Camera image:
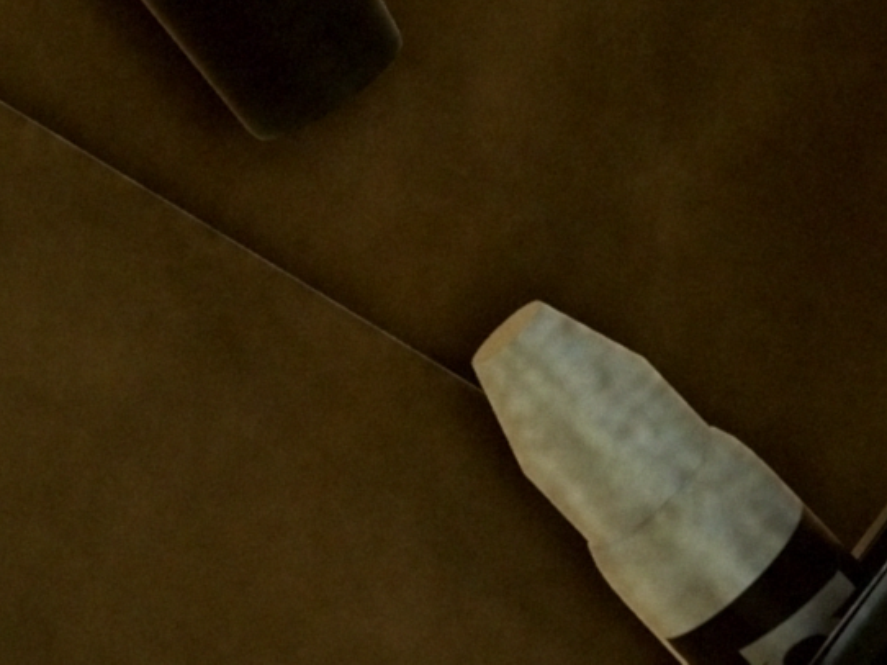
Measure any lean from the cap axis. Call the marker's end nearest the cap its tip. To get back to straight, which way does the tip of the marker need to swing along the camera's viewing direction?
Toward the camera
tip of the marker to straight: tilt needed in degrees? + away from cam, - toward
-5.4°
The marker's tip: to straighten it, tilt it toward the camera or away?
Toward, by 5.4°.
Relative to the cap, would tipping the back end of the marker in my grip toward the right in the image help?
No
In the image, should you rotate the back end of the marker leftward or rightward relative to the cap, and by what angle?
Leftward, 9.3°
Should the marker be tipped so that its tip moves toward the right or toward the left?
Its tip should move toward the right.
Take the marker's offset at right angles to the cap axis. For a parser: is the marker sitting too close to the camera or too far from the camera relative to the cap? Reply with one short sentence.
It is too close to the camera.
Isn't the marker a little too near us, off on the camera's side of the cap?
Yes
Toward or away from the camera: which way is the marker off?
Toward the camera
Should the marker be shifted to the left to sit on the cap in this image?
Yes
